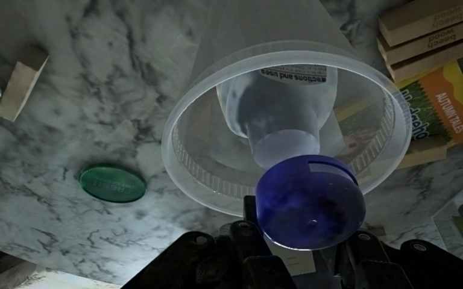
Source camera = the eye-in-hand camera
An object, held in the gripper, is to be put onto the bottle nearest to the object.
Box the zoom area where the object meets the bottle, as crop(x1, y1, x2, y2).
crop(220, 100, 390, 270)
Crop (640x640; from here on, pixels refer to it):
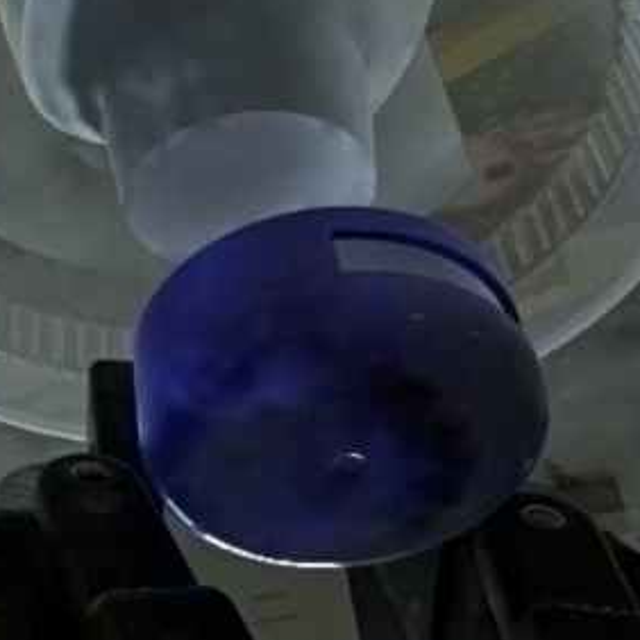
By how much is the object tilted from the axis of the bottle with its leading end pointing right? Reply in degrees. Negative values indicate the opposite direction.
-1.8
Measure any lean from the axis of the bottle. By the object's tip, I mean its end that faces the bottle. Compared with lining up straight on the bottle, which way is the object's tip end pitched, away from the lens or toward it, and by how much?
Away from the lens, 10.6°
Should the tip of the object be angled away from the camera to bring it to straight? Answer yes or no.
no
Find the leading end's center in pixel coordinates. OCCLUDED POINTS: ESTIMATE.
[319, 347]
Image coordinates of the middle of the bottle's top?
[247, 198]
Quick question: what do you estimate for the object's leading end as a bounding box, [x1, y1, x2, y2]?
[133, 204, 511, 465]
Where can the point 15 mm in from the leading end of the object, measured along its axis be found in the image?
[347, 461]
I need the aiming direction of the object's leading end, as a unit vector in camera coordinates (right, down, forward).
[0.01, -0.61, 0.79]
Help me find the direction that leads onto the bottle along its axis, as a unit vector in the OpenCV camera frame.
[0.00, -0.75, 0.67]
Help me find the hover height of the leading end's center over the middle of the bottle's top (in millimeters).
22.2 mm
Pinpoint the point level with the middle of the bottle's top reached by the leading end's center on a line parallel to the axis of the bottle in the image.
[289, 190]
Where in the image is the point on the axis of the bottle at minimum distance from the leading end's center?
[273, 355]
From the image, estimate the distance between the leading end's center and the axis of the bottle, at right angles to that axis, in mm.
5.0 mm
